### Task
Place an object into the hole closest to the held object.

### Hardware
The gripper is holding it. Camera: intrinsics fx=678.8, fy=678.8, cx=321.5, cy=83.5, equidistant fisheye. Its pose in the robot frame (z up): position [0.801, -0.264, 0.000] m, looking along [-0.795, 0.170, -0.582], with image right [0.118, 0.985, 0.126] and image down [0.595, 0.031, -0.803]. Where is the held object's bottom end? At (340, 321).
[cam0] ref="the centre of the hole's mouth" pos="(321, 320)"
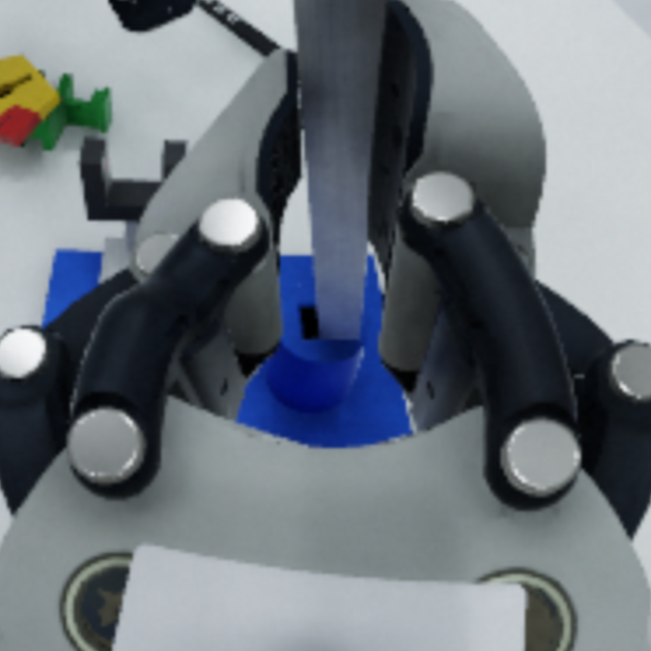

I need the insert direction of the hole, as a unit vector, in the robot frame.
[0.00, 0.00, -1.00]
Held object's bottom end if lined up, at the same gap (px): (323, 314)
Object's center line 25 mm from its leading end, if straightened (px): (351, 279)
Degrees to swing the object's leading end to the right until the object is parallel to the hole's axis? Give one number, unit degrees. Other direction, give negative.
-5
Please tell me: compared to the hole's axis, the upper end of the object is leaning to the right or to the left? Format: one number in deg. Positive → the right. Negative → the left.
-5
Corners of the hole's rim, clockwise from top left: (298, 304), (339, 303), (345, 337), (302, 338)
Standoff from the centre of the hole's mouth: 4.4 mm
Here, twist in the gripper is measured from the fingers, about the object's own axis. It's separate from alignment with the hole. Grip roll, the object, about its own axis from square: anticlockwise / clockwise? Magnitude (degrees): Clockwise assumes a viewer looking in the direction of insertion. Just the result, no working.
0 degrees
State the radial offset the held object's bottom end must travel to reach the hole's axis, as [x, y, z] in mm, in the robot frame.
[-3.3, -5.7, 0.0]
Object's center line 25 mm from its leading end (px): (340, 297)
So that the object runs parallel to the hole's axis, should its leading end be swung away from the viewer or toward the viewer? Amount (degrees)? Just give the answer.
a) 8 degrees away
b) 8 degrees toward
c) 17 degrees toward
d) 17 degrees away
c
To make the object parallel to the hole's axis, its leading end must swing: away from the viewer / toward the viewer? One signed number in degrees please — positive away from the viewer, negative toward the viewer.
-17
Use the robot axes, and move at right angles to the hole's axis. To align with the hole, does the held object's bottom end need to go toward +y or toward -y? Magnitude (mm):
5.7 mm -y
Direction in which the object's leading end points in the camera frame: [0.02, 0.62, 0.78]
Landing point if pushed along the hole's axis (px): (338, 327)
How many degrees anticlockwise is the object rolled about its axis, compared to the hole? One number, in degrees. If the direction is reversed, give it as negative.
-8
